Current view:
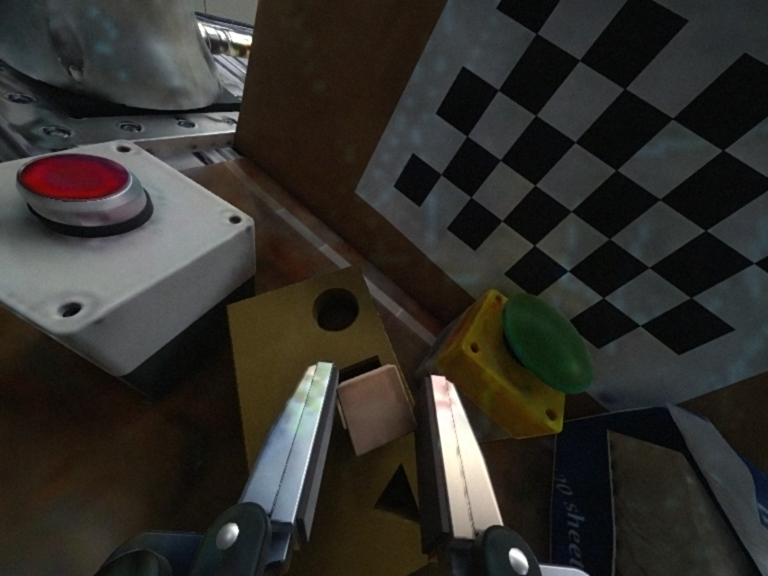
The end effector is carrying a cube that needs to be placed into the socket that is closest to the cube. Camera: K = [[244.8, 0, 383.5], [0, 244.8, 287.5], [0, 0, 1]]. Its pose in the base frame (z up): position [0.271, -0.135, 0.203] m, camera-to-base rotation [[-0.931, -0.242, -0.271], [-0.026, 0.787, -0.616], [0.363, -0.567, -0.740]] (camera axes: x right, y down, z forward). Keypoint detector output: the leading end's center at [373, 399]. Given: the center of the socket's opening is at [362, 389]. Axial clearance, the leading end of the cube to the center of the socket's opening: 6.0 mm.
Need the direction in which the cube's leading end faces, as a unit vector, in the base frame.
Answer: [-0.25, -0.36, -0.90]
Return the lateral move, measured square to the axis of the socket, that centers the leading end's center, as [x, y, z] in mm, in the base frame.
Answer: [4.8, -3.2, -1.0]
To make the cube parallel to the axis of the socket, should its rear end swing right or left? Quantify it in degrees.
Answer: 4° left
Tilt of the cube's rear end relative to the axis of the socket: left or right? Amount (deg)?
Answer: 4° right
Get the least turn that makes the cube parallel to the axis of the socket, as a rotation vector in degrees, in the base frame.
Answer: [8, 4, -4]
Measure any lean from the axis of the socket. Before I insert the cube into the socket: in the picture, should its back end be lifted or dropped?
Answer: Lifted
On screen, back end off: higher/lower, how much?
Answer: Lower, 9°
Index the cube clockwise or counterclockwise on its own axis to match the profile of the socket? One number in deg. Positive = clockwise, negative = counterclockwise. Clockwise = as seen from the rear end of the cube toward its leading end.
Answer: -1
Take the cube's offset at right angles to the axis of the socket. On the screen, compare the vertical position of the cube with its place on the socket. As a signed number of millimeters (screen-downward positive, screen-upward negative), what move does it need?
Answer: -3.5 mm
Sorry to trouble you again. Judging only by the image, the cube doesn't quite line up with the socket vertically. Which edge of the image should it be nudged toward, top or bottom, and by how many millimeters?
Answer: Top, 3.5 mm
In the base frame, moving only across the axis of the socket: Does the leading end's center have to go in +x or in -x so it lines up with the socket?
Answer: +x
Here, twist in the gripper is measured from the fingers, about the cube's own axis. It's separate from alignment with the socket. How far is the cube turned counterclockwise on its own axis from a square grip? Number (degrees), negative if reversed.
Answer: 26
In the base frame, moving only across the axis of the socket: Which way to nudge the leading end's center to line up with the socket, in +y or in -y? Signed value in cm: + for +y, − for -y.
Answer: -0.32
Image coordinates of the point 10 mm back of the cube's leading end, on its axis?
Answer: [375, 403]
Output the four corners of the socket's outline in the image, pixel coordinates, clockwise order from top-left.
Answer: [328, 374], [377, 354], [397, 406], [344, 430]
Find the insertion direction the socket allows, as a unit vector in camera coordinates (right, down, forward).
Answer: [-0.03, 0.43, 0.90]
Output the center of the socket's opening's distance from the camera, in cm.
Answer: 10.7 cm
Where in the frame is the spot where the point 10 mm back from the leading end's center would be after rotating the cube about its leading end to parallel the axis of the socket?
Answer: [373, 398]
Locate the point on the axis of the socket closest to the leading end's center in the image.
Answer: [361, 389]
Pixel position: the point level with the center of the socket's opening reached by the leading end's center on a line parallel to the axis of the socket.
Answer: [373, 399]
